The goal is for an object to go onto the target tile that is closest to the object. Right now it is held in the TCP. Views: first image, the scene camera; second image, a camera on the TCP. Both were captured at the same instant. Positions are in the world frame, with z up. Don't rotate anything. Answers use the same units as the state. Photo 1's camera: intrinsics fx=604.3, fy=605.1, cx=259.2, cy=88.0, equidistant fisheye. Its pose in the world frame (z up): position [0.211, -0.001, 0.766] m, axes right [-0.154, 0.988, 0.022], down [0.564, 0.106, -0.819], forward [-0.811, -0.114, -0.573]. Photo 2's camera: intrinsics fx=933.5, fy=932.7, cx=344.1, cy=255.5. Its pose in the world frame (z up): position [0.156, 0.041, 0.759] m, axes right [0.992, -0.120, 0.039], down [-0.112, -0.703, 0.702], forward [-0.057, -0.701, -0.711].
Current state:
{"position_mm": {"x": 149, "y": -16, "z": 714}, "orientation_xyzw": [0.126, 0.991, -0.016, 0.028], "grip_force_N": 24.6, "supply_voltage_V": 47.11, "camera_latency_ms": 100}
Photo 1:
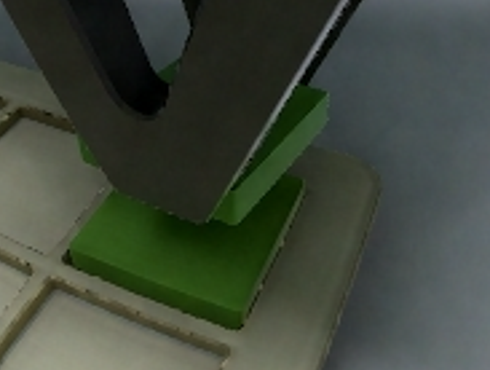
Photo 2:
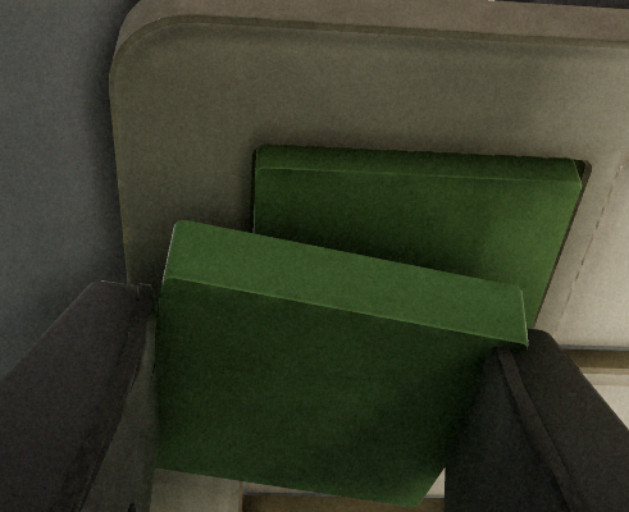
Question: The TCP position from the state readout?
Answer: {"x": 149, "y": -16, "z": 714}

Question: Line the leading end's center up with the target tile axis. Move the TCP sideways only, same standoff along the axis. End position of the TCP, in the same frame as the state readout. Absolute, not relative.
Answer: {"x": 156, "y": -17, "z": 714}
